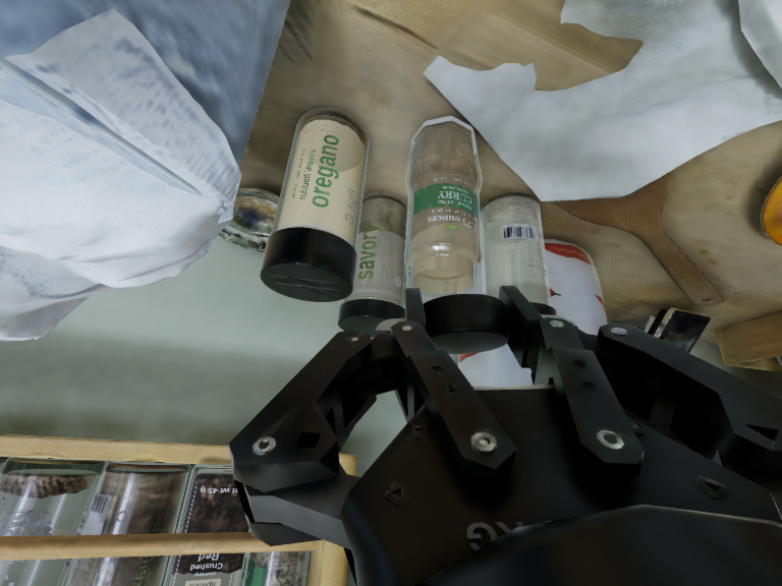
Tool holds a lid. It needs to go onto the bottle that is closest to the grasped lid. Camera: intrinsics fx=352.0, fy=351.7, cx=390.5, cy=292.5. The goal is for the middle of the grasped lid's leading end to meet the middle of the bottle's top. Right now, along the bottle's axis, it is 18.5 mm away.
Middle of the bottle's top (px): (442, 285)
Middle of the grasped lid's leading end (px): (460, 310)
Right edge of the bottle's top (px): (478, 285)
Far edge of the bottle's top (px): (443, 299)
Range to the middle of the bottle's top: 18.8 cm
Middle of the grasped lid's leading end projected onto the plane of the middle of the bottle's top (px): (459, 275)
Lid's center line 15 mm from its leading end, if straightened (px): (460, 340)

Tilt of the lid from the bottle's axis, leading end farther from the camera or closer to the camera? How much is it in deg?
Closer, 0.8 deg

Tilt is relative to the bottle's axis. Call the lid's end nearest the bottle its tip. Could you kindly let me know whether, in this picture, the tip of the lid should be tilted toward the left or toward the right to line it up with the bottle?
The tip should be tilted toward the right.

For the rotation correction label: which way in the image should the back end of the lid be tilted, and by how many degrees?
Left, 3.8°

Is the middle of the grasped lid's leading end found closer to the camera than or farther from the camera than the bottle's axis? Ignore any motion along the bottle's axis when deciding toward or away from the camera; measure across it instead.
Closer

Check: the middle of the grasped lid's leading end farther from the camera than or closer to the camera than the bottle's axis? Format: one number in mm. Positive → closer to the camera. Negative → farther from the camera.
12
